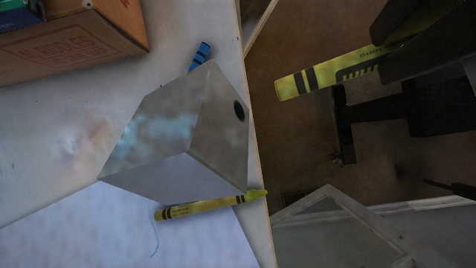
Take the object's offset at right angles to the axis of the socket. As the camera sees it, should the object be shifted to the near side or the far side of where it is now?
the far side

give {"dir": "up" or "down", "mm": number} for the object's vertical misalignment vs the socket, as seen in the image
{"dir": "up", "mm": 2.1}

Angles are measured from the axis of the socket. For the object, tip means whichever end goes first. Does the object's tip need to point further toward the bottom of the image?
Yes

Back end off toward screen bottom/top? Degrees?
Toward screen bottom, 2°
